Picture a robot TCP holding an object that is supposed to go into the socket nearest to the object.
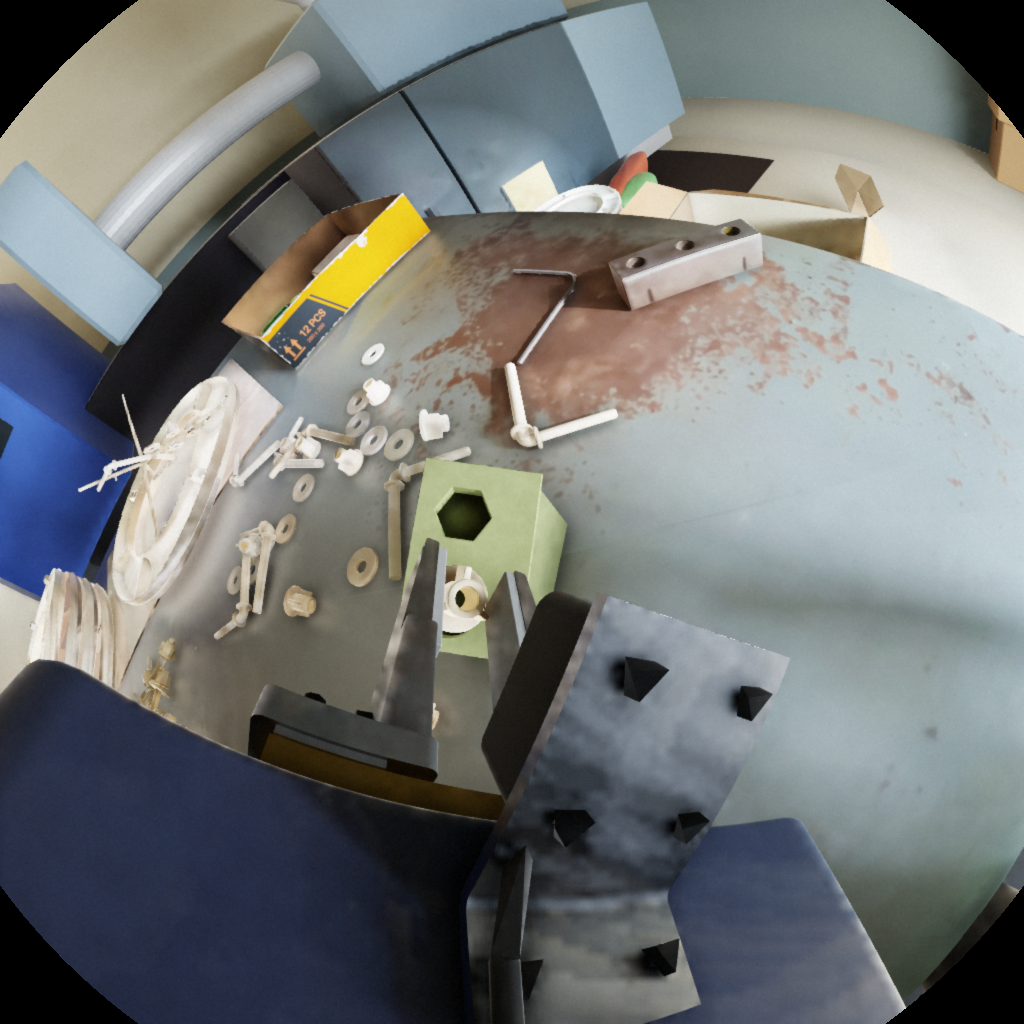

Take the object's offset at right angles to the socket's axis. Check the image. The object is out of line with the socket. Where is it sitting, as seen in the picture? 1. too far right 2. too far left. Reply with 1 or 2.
1
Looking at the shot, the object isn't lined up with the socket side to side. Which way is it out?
Right
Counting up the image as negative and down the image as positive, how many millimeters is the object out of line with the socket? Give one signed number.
-4.3 mm
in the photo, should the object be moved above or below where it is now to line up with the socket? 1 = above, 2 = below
2
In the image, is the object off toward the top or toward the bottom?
Top
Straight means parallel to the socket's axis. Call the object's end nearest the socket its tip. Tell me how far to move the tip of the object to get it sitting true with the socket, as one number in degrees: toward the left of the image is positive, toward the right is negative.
-18°
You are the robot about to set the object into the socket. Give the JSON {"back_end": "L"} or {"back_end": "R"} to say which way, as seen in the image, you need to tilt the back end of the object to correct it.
{"back_end": "L"}
